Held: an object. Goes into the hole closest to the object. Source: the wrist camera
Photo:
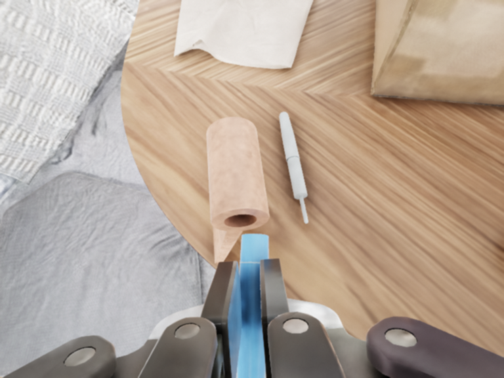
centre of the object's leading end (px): (255, 235)
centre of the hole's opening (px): (240, 221)
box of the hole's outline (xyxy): [223, 214, 256, 227]
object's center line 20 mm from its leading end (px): (253, 290)
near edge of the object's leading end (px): (254, 233)
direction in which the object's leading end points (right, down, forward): [0.03, -0.96, 0.28]
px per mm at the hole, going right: 2.5
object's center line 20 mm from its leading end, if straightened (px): (261, 289)
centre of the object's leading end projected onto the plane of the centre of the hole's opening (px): (252, 216)

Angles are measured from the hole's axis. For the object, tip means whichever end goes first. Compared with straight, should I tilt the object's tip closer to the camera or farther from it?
Farther from the camera.

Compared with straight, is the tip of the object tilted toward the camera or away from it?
The tip is tilted 12° toward the camera.

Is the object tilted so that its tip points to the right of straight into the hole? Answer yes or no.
yes

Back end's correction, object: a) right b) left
a

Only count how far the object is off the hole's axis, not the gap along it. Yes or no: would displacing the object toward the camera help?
No

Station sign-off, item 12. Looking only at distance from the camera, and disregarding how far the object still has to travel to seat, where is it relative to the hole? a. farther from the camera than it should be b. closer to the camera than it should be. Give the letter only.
b
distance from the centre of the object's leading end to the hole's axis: 5.9 mm
